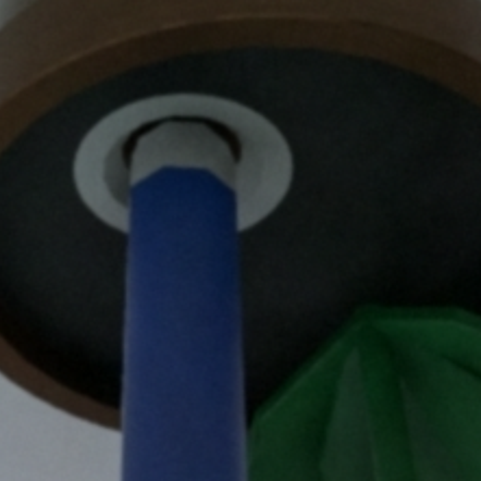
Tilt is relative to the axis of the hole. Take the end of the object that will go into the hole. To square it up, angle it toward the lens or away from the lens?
Toward the lens
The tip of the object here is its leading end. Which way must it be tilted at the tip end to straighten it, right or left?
left
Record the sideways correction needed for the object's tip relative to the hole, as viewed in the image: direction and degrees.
Left, 2°
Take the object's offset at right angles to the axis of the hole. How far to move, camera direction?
4.4 mm away from the camera.
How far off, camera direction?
4.4 mm too close to the camera.
